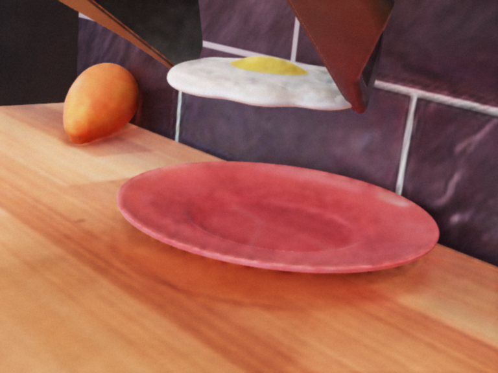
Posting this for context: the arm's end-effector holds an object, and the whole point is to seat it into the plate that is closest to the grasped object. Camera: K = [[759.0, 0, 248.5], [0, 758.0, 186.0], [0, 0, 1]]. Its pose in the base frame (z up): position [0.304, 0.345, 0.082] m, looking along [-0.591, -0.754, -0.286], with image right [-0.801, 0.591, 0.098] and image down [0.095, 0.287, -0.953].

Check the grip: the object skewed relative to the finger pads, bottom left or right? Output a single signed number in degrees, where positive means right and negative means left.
0
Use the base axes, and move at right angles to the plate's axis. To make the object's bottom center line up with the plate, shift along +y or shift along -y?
+y
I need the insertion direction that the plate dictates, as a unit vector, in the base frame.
[0.00, 0.00, -1.00]
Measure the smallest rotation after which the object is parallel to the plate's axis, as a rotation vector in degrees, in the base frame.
[1, -1, 0]
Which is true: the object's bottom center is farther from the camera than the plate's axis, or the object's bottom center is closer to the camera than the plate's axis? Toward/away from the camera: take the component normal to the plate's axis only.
Farther
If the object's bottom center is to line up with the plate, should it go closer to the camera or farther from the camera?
Closer
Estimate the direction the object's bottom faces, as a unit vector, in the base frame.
[-0.02, -0.01, -1.00]
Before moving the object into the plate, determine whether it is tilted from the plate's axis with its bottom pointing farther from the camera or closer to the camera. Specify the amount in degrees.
1° farther
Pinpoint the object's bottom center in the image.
(267, 90)
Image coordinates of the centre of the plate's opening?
(280, 206)
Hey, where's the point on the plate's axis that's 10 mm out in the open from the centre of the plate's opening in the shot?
(283, 175)
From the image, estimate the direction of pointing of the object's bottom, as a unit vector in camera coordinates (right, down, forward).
[-0.09, 0.95, 0.31]
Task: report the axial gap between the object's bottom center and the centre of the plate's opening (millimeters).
34
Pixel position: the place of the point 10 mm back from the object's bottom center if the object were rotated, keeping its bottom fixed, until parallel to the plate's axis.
(271, 56)
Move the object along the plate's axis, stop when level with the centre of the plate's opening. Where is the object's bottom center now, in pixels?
(256, 200)
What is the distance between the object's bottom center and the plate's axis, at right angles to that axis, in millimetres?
8
